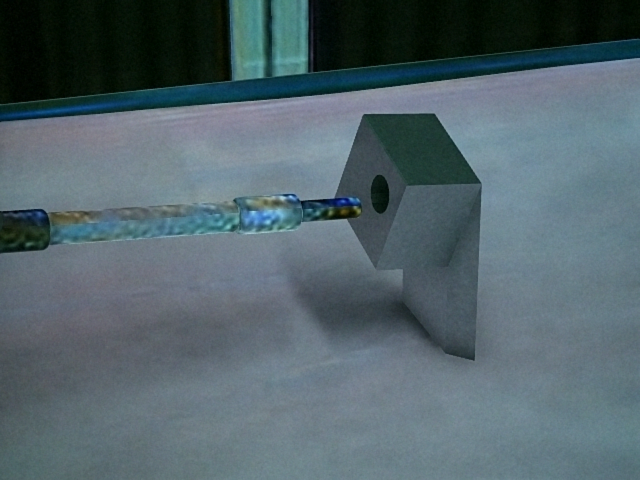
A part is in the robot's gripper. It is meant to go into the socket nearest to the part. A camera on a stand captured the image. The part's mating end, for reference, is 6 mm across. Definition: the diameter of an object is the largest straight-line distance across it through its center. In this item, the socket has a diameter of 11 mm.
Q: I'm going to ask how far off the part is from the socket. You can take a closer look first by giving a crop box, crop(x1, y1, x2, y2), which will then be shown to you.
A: crop(240, 150, 420, 330)
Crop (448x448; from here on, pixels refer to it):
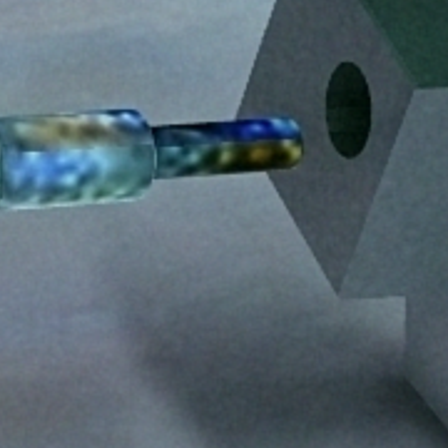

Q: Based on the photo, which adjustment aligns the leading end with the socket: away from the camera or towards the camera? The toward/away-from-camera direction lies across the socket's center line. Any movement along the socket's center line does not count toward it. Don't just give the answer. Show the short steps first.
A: Leading end at (294, 143), socket at (348, 110)
Gap along the axis ≈ 7.8 mm
Pushed straight in, it lands at (355, 141)
Its miss has a component of 6.6 px towards the camera
Scale that way ≈ 4.2 px/mm
Offset = 6.6 / 4.2 = 1.6 mm
=> away

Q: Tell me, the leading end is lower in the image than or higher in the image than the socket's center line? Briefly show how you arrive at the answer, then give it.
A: Leading end at (294, 143), socket at (348, 110)
Gap along the axis ≈ 7.8 mm
Pushed straight in, it lands at (355, 141)
Its miss has a component of 31.2 px down in the image
Scale that way ≈ 8.83 px/mm
Offset = 31.2 / 8.83 = 3.5 mm
=> lower

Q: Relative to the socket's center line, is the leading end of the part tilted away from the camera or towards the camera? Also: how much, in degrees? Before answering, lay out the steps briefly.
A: Leading end at (294, 143)
30 mm back along its center line: (50, 160)
If it were straight, that would be at (51, 151)
The difference has a component of 1.3 px away from the camera
At about 3.76 px/mm, that's 1.3 / 3.76 = 0.3 mm
Its tail end leans asin(0.3 / 30) = 1° that way, so its leading end points towards the camera
=> towards, 1°

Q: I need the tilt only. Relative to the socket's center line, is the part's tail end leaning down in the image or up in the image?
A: down

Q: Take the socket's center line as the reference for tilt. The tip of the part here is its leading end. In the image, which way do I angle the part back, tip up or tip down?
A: Tip down

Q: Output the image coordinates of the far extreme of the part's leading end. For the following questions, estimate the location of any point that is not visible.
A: (282, 143)

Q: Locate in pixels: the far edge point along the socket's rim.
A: (325, 110)

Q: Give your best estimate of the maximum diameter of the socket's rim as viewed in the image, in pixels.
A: 98 px

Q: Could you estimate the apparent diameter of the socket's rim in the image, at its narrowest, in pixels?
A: 46 px

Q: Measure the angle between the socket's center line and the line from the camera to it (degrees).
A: 62°

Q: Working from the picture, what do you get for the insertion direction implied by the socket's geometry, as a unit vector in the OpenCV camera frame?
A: [0.90, -0.04, 0.44]

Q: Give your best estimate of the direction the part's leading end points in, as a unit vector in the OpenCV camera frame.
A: [0.90, -0.07, 0.43]

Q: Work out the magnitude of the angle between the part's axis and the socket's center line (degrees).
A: 2°
